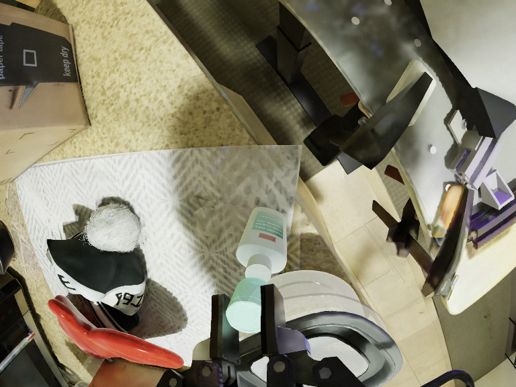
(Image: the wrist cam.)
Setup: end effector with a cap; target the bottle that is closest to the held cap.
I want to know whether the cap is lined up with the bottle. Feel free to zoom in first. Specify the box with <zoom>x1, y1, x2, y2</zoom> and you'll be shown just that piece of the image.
<zoom>210, 250, 310, 350</zoom>
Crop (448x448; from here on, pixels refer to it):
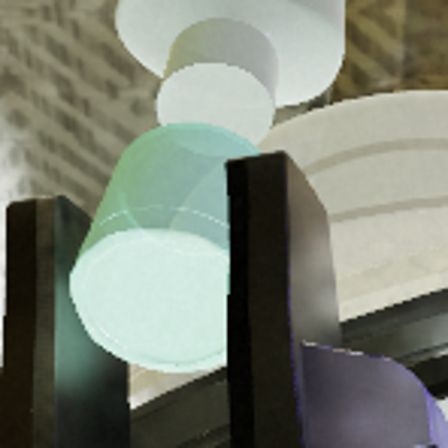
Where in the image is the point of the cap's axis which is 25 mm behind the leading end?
[164, 302]
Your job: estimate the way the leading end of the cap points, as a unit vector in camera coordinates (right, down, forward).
[0.13, -0.18, 0.98]
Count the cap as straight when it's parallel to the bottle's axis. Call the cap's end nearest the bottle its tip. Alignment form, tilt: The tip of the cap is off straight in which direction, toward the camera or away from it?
The tip is off straight by 6.1° away from the camera.
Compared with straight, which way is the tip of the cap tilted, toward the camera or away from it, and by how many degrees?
Away from the camera, 6.1°
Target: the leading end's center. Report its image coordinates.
[196, 190]
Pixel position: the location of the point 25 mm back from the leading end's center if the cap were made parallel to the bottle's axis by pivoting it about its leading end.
[171, 320]
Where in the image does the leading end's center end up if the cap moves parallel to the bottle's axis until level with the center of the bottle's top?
[211, 110]
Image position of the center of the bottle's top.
[214, 110]
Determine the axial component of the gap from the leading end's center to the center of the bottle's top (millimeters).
19.4 mm
